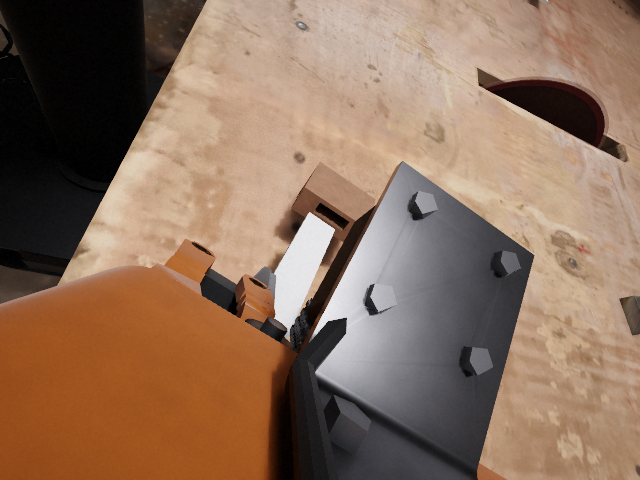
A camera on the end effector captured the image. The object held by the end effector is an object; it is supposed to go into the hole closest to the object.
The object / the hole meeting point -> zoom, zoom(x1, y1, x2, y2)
zoom(230, 140, 390, 300)
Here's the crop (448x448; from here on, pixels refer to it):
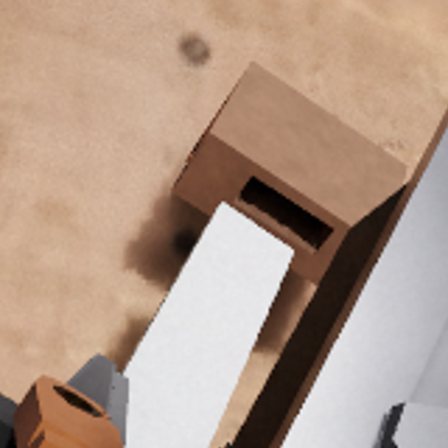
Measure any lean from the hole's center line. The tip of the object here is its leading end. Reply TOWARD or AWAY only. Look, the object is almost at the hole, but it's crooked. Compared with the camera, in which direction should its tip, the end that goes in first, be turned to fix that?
AWAY
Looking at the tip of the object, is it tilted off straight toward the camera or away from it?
Toward
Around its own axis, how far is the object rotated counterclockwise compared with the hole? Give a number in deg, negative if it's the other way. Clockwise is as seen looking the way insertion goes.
-1
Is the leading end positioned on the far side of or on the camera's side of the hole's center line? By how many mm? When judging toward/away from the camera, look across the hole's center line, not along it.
Camera's side, 1.8 mm
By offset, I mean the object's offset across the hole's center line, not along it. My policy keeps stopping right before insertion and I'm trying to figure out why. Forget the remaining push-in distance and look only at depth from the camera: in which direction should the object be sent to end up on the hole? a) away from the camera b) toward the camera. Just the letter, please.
a
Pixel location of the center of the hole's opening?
x=283, y=215
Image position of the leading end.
x=252, y=234
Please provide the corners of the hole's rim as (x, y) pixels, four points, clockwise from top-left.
x=252, y=175, x=335, y=229, x=313, y=255, x=232, y=202
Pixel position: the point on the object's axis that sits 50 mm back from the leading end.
x=183, y=369
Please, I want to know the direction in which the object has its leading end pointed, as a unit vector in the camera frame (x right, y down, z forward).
[0.28, -0.59, 0.76]
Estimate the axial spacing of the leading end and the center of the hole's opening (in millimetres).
15.5 mm
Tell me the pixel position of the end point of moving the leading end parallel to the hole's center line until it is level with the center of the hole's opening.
x=266, y=202
